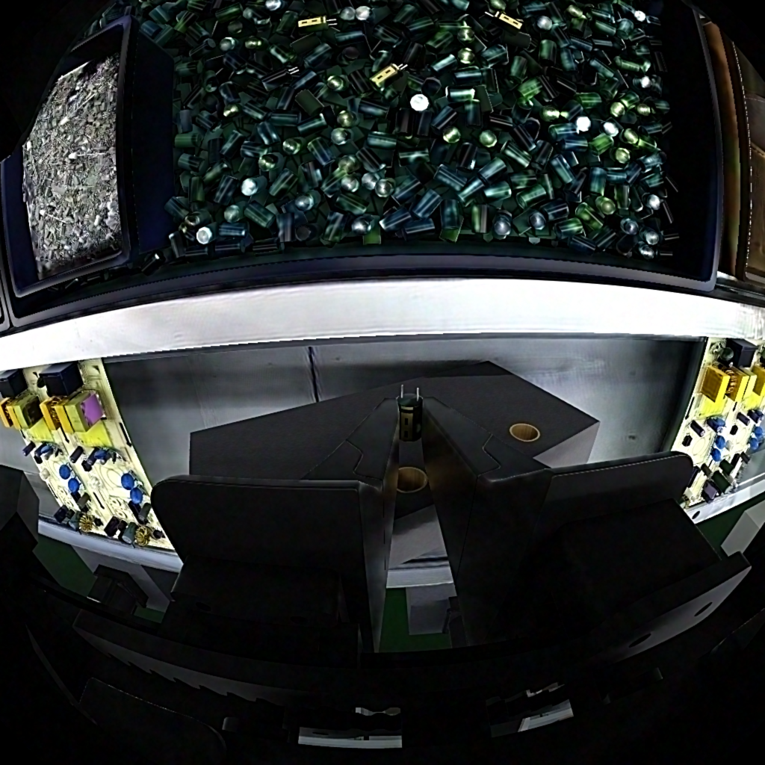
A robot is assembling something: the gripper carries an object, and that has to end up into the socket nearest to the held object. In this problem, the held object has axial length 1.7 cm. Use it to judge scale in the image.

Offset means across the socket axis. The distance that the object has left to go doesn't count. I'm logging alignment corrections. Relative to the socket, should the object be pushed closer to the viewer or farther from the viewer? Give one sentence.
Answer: It should be pushed closer to the viewer.
